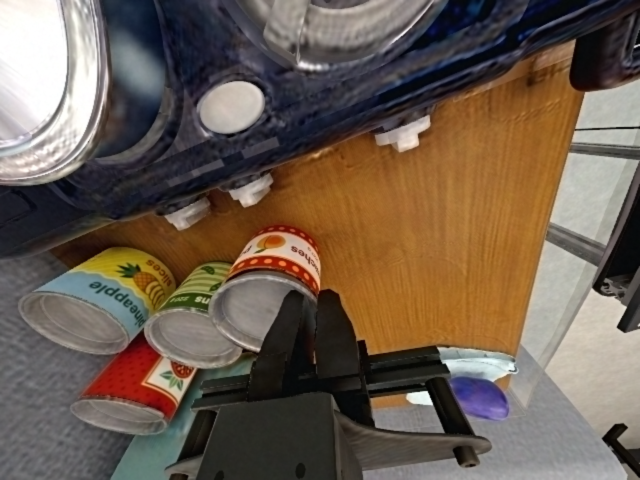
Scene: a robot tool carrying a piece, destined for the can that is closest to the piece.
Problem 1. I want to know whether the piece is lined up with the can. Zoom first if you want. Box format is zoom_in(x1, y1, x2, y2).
zoom_in(180, 200, 350, 370)
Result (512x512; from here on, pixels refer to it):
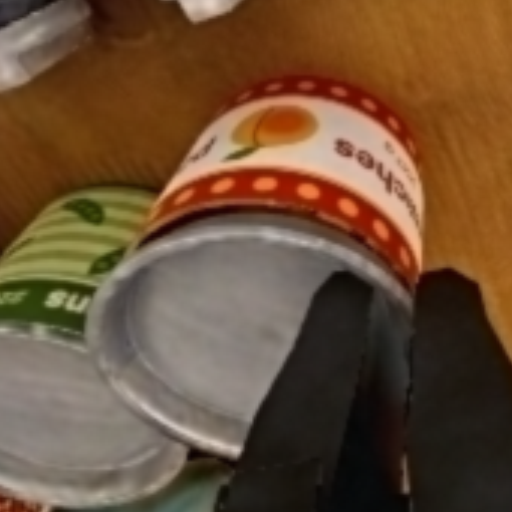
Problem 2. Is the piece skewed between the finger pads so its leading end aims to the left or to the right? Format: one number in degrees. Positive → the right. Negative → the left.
+1
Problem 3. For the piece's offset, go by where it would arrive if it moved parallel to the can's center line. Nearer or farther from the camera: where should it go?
farther
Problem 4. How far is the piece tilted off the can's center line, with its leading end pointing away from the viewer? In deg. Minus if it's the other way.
0
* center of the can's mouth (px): (268, 319)
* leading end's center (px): (273, 327)
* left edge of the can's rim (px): (120, 283)
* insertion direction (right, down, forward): [0.02, -0.50, 0.87]
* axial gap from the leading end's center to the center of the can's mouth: 4.8 mm
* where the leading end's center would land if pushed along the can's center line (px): (278, 309)
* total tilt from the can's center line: 0°
